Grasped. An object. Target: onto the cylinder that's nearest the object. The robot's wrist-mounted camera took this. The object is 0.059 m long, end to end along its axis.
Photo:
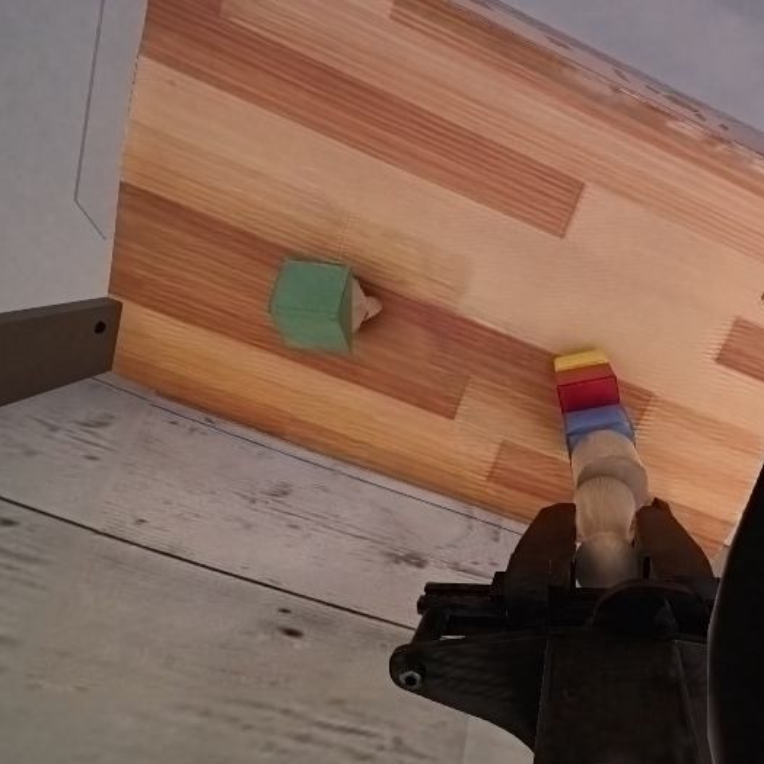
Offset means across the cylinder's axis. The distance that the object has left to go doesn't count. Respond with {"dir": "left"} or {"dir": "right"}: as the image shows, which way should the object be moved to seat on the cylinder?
{"dir": "right"}
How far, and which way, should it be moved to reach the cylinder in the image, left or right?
5.1 mm right
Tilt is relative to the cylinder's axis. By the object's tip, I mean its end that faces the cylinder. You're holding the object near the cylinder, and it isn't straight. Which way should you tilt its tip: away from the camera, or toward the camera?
toward
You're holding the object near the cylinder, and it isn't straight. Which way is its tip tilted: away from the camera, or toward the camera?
away
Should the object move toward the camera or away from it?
toward
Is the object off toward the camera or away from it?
away
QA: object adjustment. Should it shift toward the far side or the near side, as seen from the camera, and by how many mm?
Near side, 4.7 mm
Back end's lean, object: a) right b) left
b
